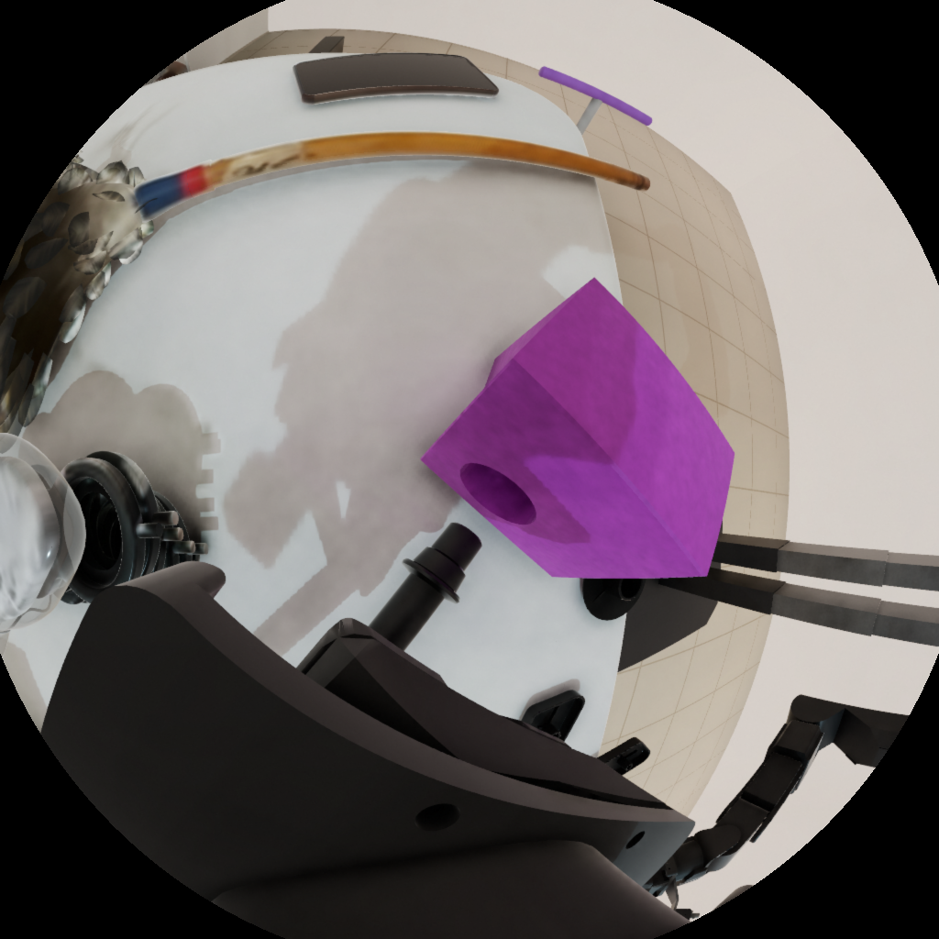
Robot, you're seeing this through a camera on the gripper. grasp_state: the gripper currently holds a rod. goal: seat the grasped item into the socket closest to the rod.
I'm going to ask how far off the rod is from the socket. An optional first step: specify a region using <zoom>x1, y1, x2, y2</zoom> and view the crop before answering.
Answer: <zoom>360, 470, 600, 710</zoom>
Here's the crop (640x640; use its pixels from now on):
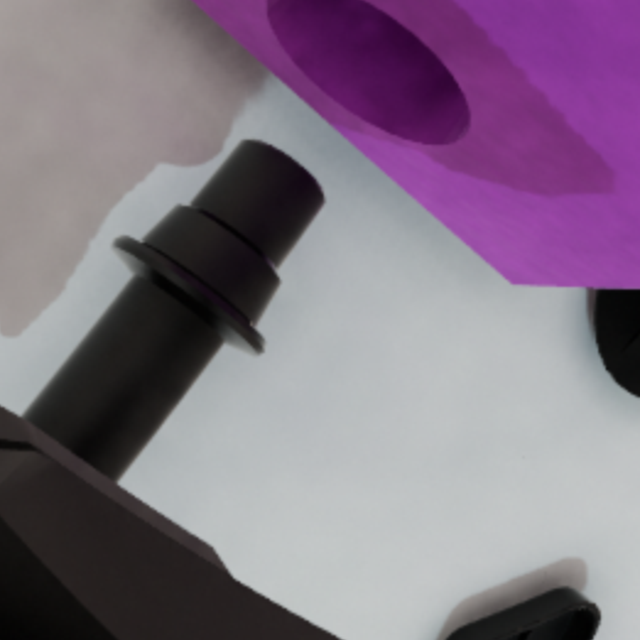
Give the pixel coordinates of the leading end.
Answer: [283, 169]
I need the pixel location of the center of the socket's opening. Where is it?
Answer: [364, 67]
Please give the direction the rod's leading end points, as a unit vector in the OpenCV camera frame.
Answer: [0.57, -0.70, 0.42]
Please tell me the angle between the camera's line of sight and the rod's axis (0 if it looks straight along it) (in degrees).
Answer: 74°
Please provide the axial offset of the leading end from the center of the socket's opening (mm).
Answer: 13 mm
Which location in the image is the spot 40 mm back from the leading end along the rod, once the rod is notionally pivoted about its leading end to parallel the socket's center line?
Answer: [108, 396]
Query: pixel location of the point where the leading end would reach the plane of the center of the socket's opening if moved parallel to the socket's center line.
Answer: [333, 104]
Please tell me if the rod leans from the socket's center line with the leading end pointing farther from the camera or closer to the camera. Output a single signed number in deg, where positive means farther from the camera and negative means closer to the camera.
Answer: 0
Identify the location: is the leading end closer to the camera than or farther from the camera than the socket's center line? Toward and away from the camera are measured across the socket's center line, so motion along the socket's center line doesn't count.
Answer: Farther
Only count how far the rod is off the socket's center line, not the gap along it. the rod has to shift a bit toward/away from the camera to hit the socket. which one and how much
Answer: toward, 17 mm
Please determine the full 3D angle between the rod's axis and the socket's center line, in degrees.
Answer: 0°
